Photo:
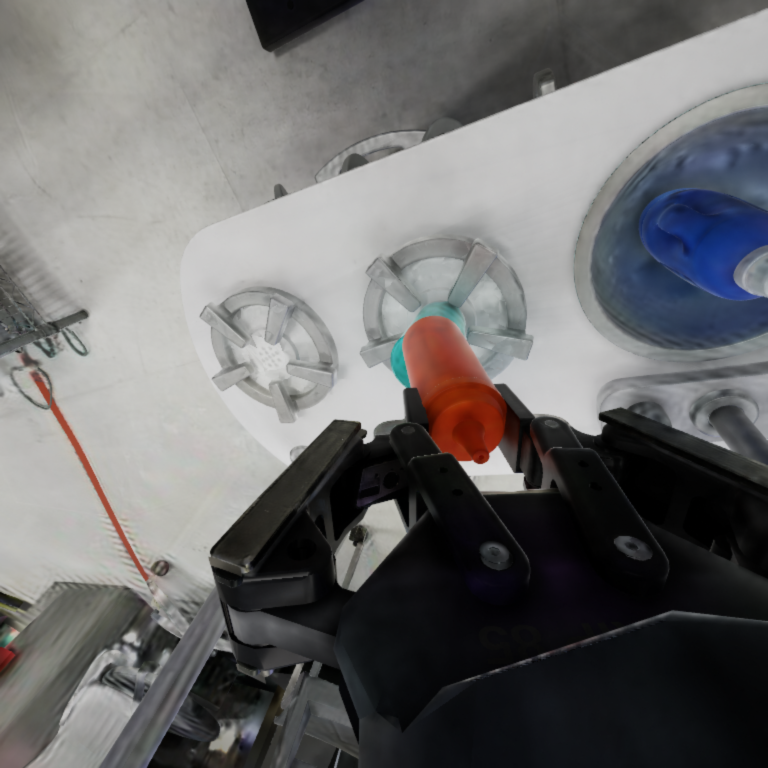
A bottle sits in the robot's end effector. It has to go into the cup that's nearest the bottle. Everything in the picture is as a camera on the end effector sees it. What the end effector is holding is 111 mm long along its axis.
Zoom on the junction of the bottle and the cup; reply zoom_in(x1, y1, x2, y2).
zoom_in(140, 200, 540, 600)
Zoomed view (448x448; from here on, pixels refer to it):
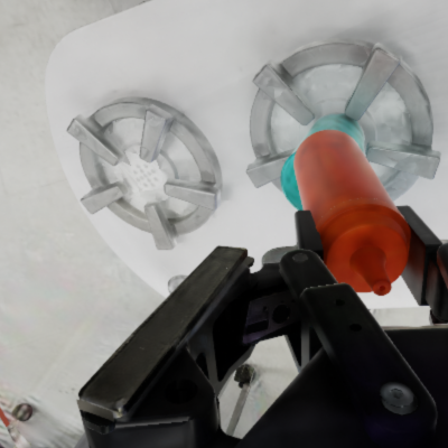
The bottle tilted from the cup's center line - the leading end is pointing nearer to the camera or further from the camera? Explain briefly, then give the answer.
Leading end at [327, 162]
50 mm back along its center line: [344, 200]
If it were straight, that would be at [308, 213]
The difference has a component of 20.7 px nearer to the camera
At about 1.95 px/mm, that's 20.7 / 1.95 = 10.6 mm
Its tail end leans asin(10.6 / 50) = 12° that way, so its leading end points further from the camera
So: further
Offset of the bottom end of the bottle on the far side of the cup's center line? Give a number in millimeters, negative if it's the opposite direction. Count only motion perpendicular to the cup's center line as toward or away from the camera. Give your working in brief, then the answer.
Leading end at [327, 162], cup at [320, 184]
Gap along the axis ≈ 15.7 mm
Pushed straight in, it lands at [332, 149]
Its miss has a component of 36.5 px nearer to the camera
Scale that way ≈ 1.55 px/mm
Offset = 36.5 / 1.55 = 23.5 mm
So: -23.5
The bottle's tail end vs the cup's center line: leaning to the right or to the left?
right
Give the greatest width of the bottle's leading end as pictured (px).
69 px
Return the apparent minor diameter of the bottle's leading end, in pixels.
63 px
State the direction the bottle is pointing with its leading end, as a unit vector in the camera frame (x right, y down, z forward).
[-0.03, -0.42, 0.91]
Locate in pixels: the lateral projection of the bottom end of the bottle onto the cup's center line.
[315, 197]
